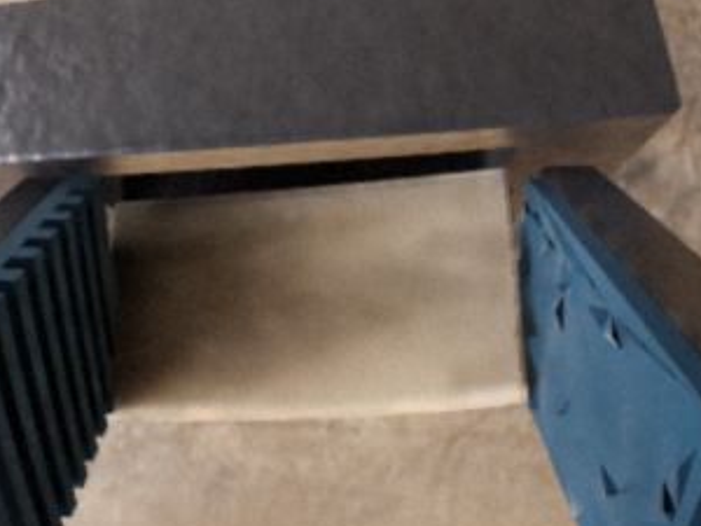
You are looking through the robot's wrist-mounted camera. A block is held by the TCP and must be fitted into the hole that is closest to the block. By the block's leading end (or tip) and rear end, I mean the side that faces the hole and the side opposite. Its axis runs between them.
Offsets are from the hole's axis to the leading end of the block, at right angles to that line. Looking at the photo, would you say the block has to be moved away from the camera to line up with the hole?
No
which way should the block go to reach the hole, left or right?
left
